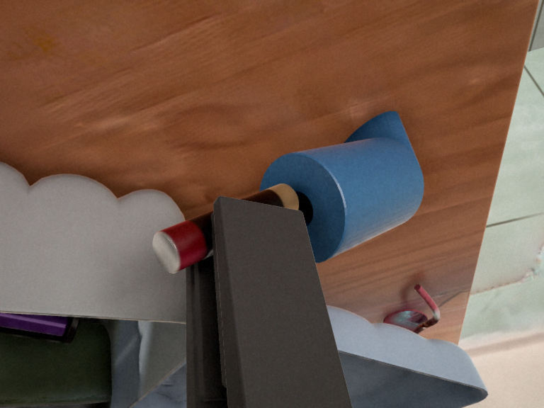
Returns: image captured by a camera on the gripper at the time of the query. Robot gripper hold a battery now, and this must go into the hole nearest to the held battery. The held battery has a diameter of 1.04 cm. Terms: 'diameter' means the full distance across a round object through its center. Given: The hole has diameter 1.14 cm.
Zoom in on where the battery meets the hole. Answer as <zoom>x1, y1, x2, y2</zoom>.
<zoom>240, 140, 360, 260</zoom>
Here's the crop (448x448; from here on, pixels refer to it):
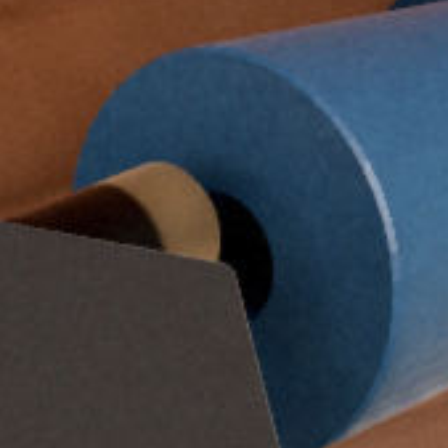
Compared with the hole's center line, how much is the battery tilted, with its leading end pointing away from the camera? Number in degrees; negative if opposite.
-2
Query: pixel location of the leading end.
x=184, y=218
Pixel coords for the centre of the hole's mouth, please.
x=218, y=259
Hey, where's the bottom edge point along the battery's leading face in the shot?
x=206, y=275
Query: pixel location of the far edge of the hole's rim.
x=169, y=273
